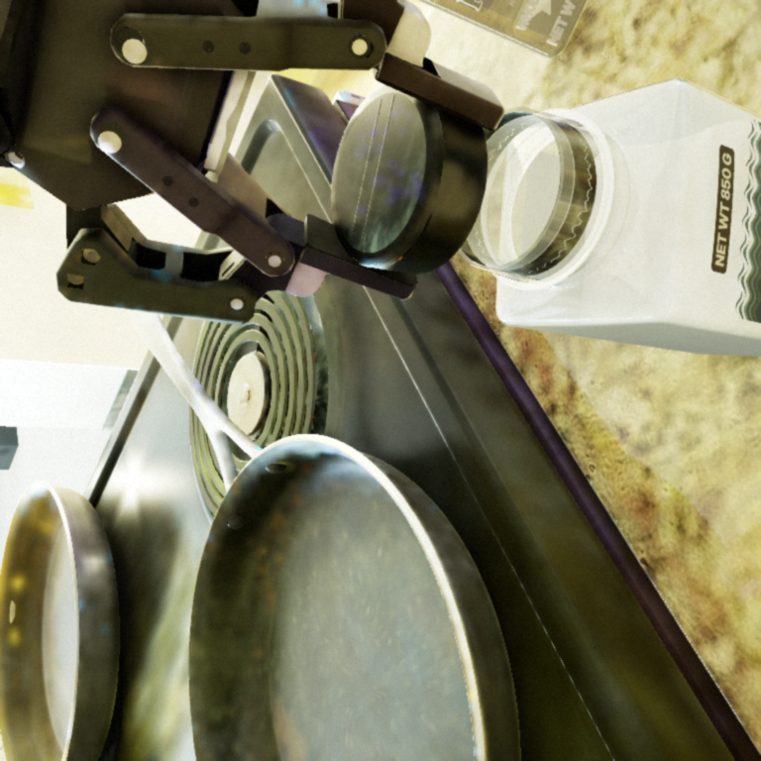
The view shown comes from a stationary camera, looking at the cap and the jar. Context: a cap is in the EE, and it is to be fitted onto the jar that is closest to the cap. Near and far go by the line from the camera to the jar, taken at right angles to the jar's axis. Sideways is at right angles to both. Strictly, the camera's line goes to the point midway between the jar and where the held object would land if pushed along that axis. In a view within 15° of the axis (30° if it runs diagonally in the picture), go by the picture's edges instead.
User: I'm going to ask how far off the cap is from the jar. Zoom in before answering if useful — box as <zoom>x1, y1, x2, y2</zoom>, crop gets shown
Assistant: <zoom>290, 50, 590, 350</zoom>
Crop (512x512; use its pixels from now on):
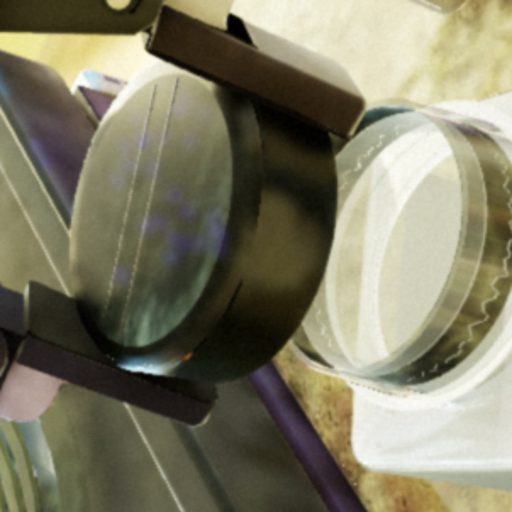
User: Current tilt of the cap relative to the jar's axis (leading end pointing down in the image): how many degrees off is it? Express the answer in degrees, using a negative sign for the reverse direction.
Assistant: -1
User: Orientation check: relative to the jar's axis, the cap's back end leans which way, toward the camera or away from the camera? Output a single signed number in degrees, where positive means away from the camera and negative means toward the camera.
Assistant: 1
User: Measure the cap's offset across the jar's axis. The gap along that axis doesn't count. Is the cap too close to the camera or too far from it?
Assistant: Too far
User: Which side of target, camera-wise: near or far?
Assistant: Far.
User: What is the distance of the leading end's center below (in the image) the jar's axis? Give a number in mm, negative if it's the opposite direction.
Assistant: 4.6
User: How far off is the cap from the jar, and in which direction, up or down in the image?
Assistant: 4.6 mm down
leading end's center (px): (236, 232)
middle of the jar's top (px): (360, 239)
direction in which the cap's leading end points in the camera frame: [0.82, 0.05, 0.57]
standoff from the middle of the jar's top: 11.7 mm
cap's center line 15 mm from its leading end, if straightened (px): (170, 215)
